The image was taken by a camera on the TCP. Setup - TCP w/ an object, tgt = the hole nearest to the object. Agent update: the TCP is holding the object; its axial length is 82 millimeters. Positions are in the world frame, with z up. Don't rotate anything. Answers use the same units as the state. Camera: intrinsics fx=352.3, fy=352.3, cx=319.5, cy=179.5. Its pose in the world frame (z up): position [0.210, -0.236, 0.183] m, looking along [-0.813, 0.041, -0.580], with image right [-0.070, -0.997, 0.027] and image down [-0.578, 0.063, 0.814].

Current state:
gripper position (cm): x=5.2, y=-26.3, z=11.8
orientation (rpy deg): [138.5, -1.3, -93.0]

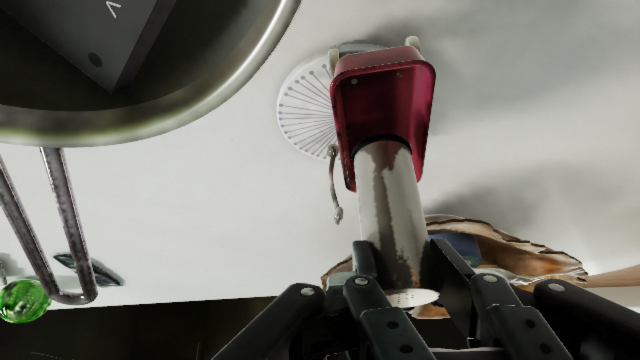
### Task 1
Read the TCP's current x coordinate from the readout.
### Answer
5.2
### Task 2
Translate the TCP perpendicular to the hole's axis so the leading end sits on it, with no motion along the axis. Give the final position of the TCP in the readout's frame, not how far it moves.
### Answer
x=5.8, y=-26.4, z=11.8
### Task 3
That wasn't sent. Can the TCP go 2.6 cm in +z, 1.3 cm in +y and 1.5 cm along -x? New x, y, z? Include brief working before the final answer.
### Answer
Now at x=5.2, y=-26.3, z=11.8
Move by x=-1.5, y=1.3, z=2.6
x: 5.2 - 1.5 = 3.7
y: -26.3 + 1.3 = -25.0
z: 11.8 + 2.6 = 14.4
Final answer: x=3.7, y=-25.0, z=14.4
